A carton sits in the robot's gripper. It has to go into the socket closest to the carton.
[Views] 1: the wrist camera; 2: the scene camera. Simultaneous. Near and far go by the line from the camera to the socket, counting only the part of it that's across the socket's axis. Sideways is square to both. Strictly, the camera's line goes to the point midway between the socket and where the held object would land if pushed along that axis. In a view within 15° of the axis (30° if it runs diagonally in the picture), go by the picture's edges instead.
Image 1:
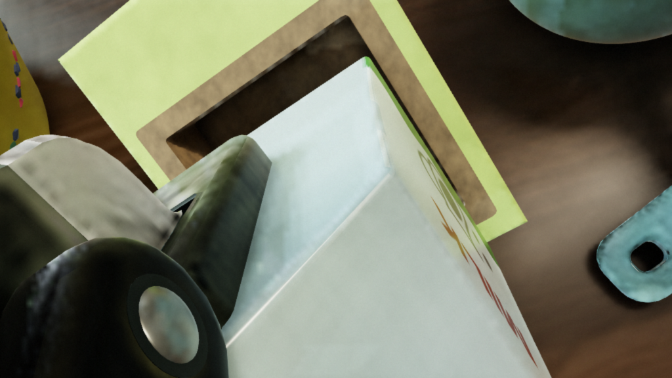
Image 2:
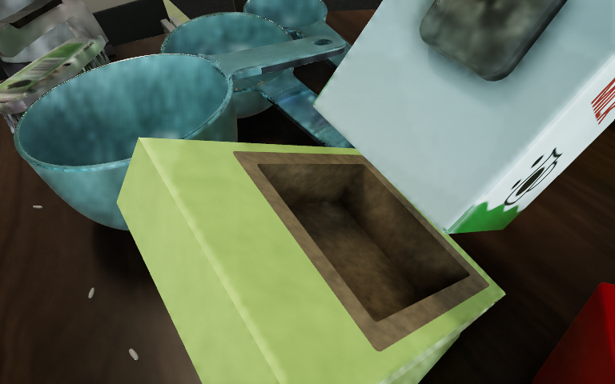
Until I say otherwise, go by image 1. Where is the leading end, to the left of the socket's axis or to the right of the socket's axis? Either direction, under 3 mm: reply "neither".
right

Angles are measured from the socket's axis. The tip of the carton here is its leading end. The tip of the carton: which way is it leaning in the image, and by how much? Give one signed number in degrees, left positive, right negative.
7°

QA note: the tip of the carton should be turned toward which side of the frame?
Right

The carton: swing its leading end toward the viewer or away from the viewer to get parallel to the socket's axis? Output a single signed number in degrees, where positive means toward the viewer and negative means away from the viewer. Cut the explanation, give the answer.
-3

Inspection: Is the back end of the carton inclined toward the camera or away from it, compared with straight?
The back end is inclined 3° away from the camera.

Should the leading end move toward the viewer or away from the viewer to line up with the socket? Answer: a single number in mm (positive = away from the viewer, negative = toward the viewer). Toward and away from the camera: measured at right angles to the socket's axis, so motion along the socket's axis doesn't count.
-2

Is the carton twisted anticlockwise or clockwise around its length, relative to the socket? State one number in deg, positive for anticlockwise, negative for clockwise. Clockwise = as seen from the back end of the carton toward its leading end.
0
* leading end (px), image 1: [329, 221]
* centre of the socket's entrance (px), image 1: [314, 173]
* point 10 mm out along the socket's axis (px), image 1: [307, 186]
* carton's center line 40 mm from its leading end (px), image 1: [323, 356]
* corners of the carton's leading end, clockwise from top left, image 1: [160, 191], [367, 52], [491, 248], [300, 348]
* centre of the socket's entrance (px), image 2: [368, 222]
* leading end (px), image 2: [411, 172]
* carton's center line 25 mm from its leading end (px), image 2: [470, 100]
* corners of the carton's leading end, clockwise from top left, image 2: [309, 105], [391, 134], [501, 231], [444, 236]
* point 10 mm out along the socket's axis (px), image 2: [387, 198]
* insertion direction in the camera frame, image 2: [-0.48, 0.73, 0.49]
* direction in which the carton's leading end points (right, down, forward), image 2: [-0.54, 0.75, 0.38]
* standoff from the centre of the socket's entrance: 18 mm
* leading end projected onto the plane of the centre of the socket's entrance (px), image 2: [377, 214]
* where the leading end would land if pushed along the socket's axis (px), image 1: [338, 192]
